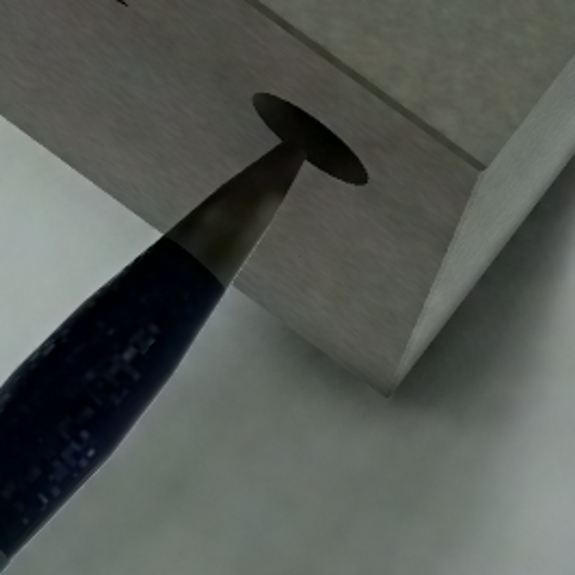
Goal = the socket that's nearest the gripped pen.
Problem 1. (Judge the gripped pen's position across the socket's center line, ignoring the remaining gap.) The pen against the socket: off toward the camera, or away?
away

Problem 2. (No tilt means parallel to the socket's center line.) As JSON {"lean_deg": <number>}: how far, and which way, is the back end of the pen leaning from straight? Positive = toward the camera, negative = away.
{"lean_deg": -6}

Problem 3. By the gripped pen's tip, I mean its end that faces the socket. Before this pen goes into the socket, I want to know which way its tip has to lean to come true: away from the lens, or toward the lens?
Away from the lens

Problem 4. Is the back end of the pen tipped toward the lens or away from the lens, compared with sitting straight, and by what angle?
Away from the lens, 6°

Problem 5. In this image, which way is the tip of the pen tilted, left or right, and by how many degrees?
Right, 4 degrees

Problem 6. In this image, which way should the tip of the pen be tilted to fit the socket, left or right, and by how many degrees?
Left, 4 degrees
